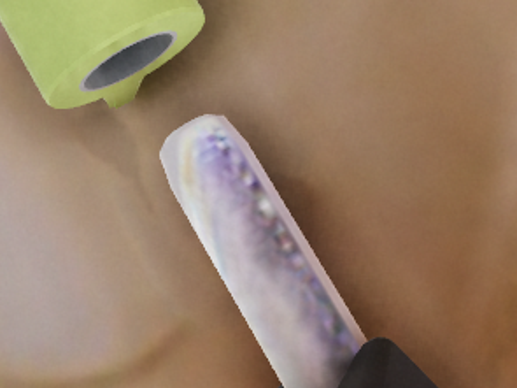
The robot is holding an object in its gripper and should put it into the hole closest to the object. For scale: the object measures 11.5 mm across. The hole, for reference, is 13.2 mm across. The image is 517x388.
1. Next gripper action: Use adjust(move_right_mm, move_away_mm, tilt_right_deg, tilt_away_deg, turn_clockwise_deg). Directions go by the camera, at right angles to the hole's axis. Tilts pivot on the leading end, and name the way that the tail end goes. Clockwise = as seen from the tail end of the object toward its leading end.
adjust(-2.2, -2.8, 0, 4, 0)
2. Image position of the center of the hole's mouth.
(129, 62)
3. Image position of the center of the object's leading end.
(187, 128)
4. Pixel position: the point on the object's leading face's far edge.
(191, 134)
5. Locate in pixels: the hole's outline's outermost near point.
(121, 50)
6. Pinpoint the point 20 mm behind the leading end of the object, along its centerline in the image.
(266, 262)
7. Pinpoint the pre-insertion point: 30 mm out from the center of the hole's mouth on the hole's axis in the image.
(248, 264)
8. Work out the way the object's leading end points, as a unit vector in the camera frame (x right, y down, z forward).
[-0.51, -0.83, 0.24]
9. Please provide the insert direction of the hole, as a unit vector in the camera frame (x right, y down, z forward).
[-0.51, -0.84, 0.17]
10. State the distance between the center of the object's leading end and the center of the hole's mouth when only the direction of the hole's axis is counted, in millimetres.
11.1 mm
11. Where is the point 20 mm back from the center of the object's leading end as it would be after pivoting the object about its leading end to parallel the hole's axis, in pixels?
(266, 261)
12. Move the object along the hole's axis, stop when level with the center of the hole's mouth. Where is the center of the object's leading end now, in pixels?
(146, 58)
